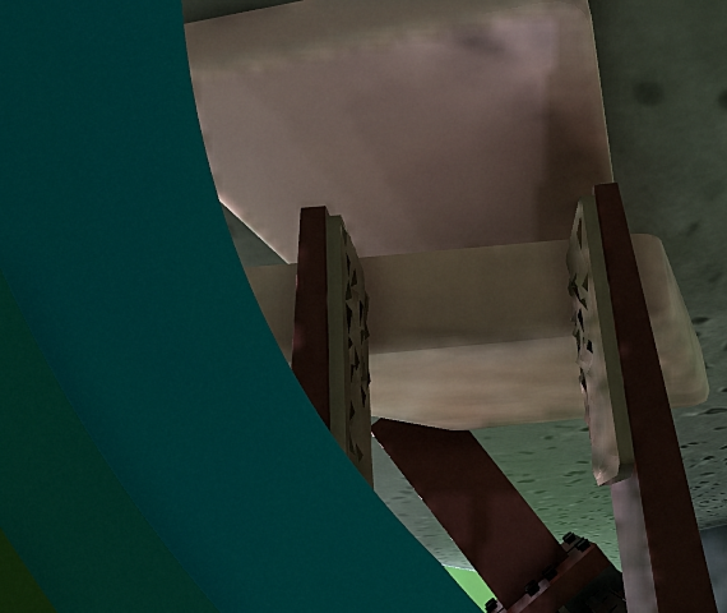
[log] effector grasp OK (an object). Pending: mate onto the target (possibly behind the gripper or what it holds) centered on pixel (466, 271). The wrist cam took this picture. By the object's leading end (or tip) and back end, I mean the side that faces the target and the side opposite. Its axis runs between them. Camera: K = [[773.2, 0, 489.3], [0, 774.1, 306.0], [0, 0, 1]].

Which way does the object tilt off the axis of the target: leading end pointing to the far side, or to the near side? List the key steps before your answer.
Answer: Leading end at (492, 328)
10 mm back along its center line: (496, 370)
If it were straight, that would be at (497, 368)
The difference has a component of 2.0 px to the far side
At about 1.46 px/mm, that's 2.0 / 1.46 = 1.4 mm
Its back end leans asin(1.4 / 10) = 8° that way, so its leading end points to the near side
Answer: near side
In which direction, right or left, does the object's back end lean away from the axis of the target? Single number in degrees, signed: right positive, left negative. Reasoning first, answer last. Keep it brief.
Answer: Leading end at (492, 328)
10 mm back along its center line: (496, 370)
If it were straight, that would be at (497, 368)
The difference has a component of 1.4 px left
At about 4.35 px/mm, that's 1.4 / 4.35 = 0.3 mm
Its back end leans asin(0.3 / 10) = 2° that way, so its leading end points right
Answer: -2
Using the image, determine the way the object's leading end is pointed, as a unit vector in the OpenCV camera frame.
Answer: [-0.09, -0.95, 0.28]
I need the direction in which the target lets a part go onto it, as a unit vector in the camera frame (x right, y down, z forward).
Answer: [-0.12, -0.90, 0.41]
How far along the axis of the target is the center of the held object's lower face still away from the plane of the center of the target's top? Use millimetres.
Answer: 16.1 mm
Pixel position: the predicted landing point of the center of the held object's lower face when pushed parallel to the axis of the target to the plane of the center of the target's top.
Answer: (483, 268)
